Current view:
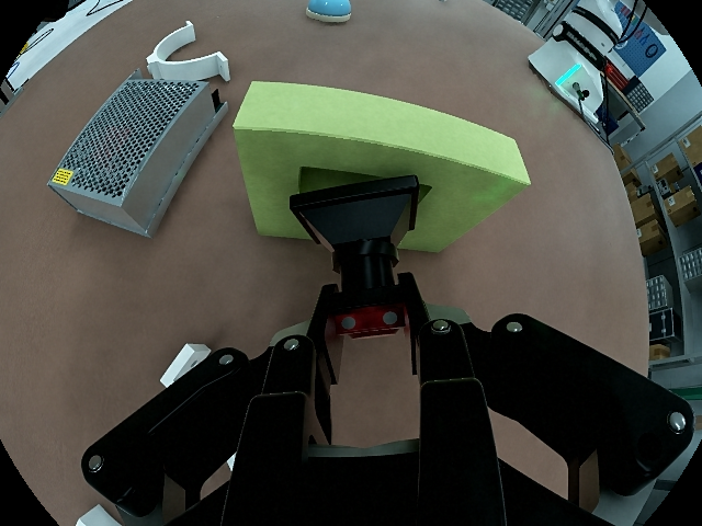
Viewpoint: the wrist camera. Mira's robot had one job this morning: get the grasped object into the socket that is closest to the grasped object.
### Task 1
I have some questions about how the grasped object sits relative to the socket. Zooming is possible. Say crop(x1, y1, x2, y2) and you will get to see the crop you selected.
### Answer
crop(220, 90, 540, 410)
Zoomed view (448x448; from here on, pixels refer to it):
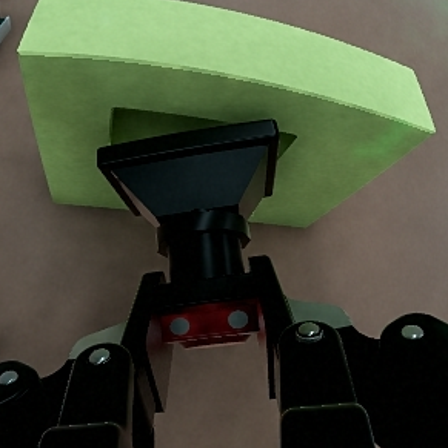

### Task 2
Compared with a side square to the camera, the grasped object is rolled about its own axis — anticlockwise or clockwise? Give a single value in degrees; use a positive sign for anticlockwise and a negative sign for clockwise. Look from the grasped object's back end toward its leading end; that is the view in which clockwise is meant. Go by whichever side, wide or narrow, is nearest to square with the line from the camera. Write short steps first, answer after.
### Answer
Across its leading end, its midline runs from x=116, y=177 to x=272, y=152
Square to the camera, that would run from x=115, y=174 to x=272, y=155
So it's rolled about 4° anticlockwise
Final answer: 4

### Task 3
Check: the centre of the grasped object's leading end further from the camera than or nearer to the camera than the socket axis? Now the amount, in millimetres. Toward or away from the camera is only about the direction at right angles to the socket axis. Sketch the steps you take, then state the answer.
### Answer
Leading end at x=193, y=163, socket at x=192, y=157
Gap along the axis ≈ 4.1 mm
Pushed straight in, it lands at x=193, y=153
Its miss has a component of 4.6 px nearer to the camera
Scale that way ≈ 1.56 px/mm
Offset = 4.6 / 1.56 = 2.9 mm
Final answer: 2.9 mm nearer

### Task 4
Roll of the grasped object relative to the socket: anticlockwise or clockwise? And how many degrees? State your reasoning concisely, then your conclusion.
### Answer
Across its leading end, its midline runs from x=116, y=177 to x=272, y=152
Matched to the socket, that would run from x=112, y=163 to x=266, y=166
So it's rolled about 21° anticlockwise
Final answer: 21° anticlockwise

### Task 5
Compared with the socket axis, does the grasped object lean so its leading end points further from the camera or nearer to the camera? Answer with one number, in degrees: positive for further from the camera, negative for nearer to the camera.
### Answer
0

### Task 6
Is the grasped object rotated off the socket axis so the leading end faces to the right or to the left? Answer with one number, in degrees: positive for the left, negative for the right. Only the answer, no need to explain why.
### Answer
7

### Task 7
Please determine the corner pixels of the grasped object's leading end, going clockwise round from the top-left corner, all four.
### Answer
x=95, y=146, x=275, y=115, x=269, y=180, x=133, y=200

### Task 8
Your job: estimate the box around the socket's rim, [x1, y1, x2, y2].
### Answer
[106, 106, 298, 195]

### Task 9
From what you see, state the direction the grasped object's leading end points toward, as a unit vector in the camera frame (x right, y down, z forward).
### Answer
[-0.10, -0.94, 0.32]

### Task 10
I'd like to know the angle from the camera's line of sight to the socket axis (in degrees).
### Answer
59

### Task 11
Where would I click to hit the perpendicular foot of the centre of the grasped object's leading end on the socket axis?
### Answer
x=192, y=168
